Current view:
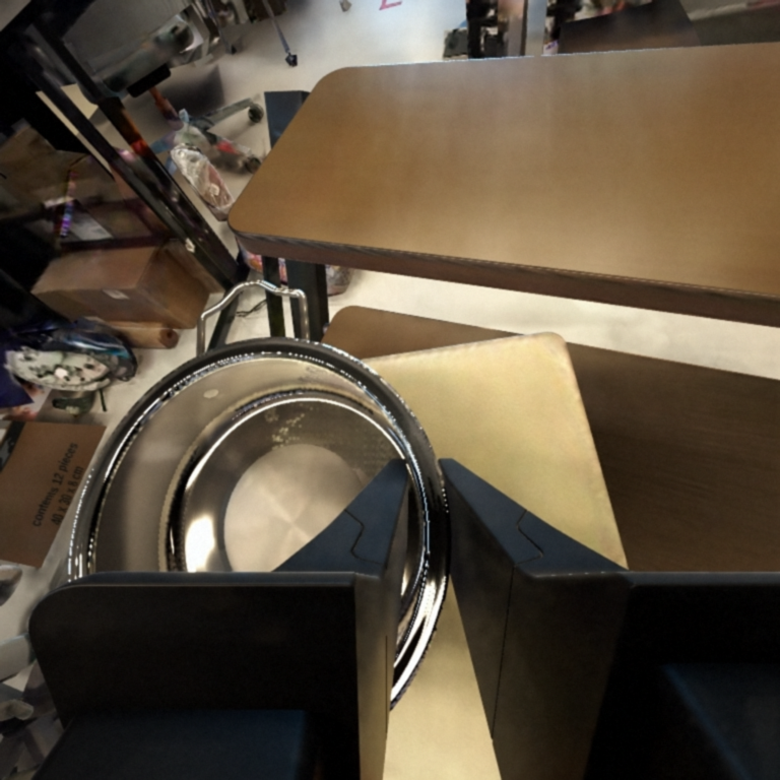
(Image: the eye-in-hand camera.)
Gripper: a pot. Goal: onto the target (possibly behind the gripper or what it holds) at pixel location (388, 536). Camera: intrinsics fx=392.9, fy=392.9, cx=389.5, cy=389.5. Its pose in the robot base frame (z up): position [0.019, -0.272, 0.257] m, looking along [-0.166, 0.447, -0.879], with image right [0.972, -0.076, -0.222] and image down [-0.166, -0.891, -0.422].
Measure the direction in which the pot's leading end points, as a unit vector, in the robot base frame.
[0.00, 0.17, -0.99]
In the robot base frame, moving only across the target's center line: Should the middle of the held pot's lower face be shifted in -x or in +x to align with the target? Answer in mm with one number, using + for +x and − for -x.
24.2
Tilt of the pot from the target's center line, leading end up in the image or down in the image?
Up
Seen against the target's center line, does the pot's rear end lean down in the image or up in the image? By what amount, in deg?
Down, 9 degrees
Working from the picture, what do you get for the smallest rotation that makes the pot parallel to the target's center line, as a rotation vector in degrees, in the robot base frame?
[-10, 0, 0]
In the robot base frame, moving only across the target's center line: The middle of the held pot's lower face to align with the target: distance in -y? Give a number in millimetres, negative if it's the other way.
4.4
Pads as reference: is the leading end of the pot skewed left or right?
Right
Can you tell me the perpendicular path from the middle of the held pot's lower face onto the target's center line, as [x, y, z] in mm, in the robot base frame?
[24.2, -4.4, 0.0]
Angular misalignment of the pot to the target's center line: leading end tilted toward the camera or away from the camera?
Away
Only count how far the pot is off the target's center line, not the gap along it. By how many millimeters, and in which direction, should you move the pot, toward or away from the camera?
24.0 mm toward the camera
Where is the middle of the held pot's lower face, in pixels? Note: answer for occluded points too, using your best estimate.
(295, 522)
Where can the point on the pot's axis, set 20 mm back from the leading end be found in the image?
(262, 526)
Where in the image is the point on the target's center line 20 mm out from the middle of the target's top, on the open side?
(374, 530)
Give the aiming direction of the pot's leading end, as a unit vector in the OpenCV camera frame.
[0.21, 0.26, 0.94]
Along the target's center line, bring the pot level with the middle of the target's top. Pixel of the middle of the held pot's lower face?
(324, 530)
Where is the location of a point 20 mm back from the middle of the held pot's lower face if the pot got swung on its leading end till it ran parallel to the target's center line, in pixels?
(263, 512)
